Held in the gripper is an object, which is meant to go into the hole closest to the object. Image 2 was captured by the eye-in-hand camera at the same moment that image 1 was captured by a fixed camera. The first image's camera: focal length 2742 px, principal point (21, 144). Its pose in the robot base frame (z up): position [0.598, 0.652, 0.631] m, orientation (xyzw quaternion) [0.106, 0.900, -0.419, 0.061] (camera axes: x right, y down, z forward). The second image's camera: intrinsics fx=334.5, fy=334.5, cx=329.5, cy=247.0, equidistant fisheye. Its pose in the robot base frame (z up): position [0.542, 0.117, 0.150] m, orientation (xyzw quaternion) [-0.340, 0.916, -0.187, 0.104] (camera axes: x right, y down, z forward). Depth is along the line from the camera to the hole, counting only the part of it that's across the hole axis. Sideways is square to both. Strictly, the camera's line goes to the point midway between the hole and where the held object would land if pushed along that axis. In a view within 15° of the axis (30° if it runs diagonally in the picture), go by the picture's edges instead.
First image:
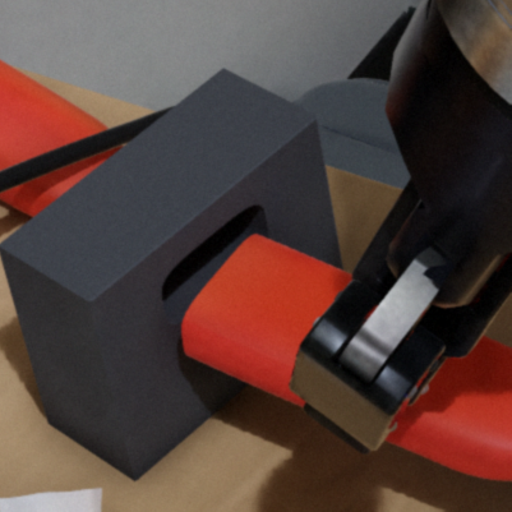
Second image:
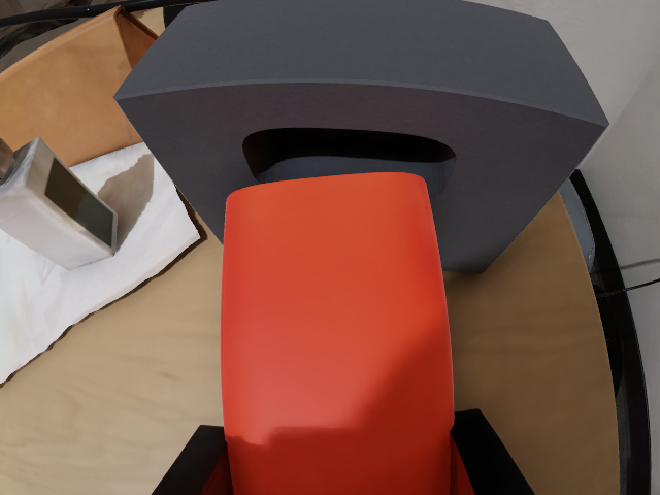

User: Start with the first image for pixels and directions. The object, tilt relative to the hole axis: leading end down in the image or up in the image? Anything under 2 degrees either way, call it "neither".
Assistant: Down
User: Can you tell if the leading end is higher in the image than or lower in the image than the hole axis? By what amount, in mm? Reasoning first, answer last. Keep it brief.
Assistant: Leading end at (221, 293), hole at (215, 264)
Gap along the axis ≈ 4.7 mm
Pushed straight in, it lands at (209, 286)
Its miss has a component of 22.7 px down in the image
Scale that way ≈ 3.52 px/mm
Offset = 22.7 / 3.52 = 6.4 mm
=> 6.4 mm lower
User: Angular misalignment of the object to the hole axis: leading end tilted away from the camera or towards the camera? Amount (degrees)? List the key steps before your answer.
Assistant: If it were straight, the object would be seen about 55° from end-on
It's seen about 64° from end-on
Its tail end leans 64 - 55 = 9° away from the camera, so its leading end points towards the camera
=> 9 degrees towards
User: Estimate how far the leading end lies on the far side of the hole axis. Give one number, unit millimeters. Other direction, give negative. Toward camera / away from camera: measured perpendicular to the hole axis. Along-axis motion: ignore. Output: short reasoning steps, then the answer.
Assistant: The first image: leading end at (221, 293), hole at (215, 264)
The second image: leading end at (326, 200), hole at (347, 167)
Let g be the gap along the axis, d the offset away from the first image's camera, and s the offset downward in the first image
s ≈ 6.4 mm
In the first image it looks 5.4 mm out along the axis: 0.82 g + 0.58 d = 5.4
In the second image it looks -3.4 mm across the axis (right is positive): 0.61 d - 0.79 s = -3.4
Solving: g = 4.7 mm, d = 2.7 mm
=> 2.7
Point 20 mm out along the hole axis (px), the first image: (266, 293)
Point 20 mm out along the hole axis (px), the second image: (335, 259)
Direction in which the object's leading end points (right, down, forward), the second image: [-0.06, -0.94, 0.35]
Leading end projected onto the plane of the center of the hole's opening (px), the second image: (329, 182)
